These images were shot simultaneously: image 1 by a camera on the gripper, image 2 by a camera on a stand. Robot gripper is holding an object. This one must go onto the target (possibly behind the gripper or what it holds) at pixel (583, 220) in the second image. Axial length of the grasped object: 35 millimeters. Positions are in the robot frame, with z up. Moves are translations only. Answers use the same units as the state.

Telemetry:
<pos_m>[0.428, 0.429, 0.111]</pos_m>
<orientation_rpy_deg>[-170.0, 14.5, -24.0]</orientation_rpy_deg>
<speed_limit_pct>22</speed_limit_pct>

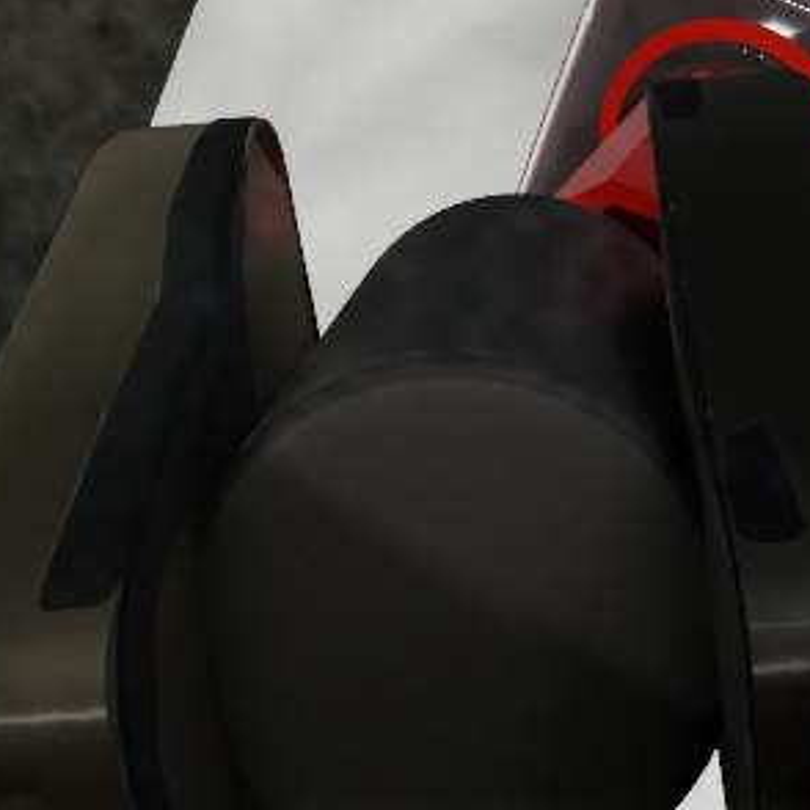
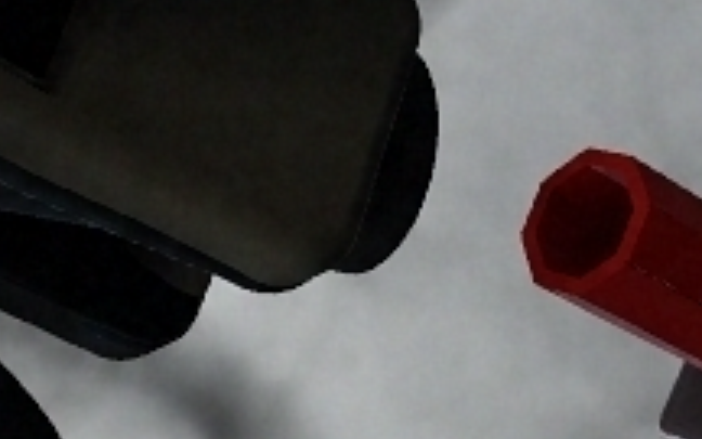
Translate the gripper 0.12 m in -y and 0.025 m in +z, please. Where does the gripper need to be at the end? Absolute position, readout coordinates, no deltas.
[0.428, 0.309, 0.136]
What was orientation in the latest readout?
[-170.0, 14.5, -24.0]
